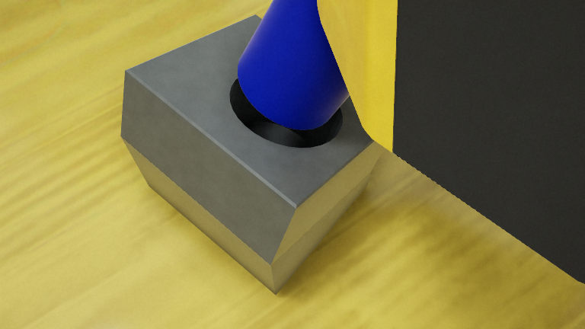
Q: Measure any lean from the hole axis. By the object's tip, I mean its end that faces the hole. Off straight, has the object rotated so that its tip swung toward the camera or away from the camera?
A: Away from the camera
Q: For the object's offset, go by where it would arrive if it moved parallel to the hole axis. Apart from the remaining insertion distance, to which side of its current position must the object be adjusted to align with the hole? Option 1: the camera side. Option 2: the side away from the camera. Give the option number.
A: 1
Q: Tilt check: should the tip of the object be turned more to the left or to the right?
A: right
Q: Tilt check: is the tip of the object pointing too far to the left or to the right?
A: left
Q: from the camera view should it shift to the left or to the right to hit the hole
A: to the right
